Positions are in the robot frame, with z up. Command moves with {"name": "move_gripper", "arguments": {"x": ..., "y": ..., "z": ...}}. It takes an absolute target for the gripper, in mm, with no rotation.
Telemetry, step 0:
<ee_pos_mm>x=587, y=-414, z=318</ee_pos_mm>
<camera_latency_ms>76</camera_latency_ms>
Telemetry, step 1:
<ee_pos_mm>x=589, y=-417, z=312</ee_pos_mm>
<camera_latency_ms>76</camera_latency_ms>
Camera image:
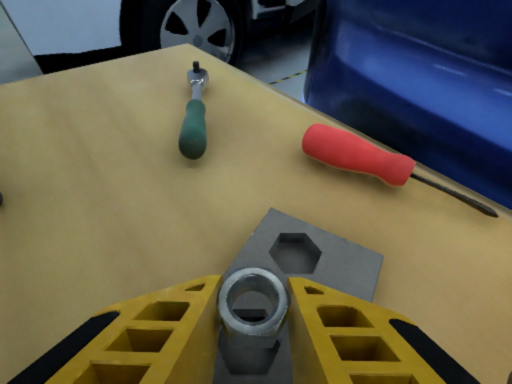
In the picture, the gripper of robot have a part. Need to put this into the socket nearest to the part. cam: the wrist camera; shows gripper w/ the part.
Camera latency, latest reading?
76 ms

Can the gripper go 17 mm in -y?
{"name": "move_gripper", "arguments": {"x": 589, "y": -434, "z": 312}}
